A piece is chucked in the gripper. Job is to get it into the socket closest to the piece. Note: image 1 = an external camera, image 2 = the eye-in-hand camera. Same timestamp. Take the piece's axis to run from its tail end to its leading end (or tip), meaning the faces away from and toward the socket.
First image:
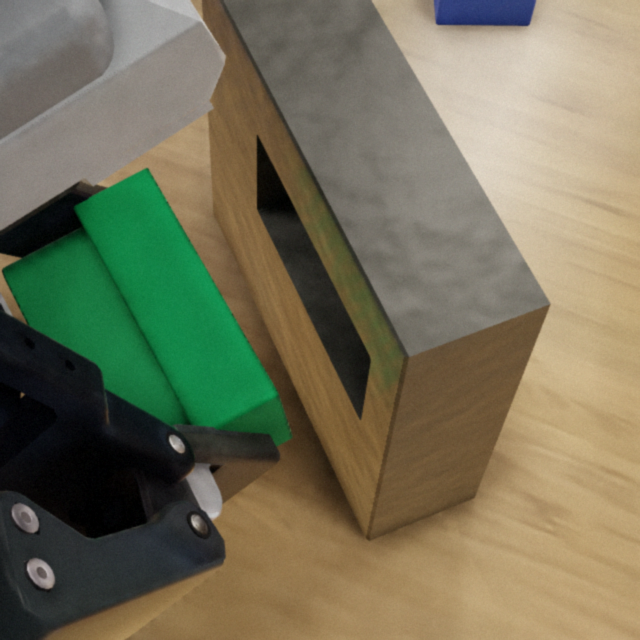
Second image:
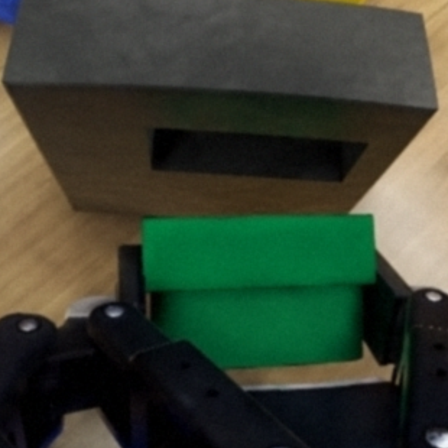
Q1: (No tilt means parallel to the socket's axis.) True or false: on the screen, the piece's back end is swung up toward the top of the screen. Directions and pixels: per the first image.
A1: False

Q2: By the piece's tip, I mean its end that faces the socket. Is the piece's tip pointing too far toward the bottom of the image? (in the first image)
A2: No

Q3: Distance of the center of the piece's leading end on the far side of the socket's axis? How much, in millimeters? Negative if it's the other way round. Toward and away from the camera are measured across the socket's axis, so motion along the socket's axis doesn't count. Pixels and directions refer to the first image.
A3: -1.6

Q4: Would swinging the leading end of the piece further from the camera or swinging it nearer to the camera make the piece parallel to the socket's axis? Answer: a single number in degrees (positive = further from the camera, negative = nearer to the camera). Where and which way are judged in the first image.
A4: 6

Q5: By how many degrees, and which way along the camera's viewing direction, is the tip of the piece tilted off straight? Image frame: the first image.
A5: 6° toward the camera

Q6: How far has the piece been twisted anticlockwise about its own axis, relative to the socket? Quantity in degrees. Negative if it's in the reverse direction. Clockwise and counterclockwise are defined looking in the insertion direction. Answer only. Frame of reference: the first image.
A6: -3

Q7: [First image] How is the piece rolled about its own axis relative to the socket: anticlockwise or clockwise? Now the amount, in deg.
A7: Clockwise, 3°
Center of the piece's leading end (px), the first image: x=220, y=303
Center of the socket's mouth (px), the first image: x=308, y=277
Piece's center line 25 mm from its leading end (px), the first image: x=122, y=356
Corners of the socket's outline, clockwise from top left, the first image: x=256, y=132, x=371, y=358, x=360, y=422, x=256, y=209
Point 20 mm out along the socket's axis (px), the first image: x=228, y=305
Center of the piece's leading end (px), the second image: x=252, y=223
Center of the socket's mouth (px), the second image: x=253, y=157
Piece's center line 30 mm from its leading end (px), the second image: x=255, y=328
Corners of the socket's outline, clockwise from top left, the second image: x=146, y=127, x=370, y=143, x=341, y=183, x=151, y=170
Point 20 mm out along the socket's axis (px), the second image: x=252, y=220
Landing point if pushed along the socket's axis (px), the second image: x=253, y=154
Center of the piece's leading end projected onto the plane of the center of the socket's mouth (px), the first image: x=308, y=272
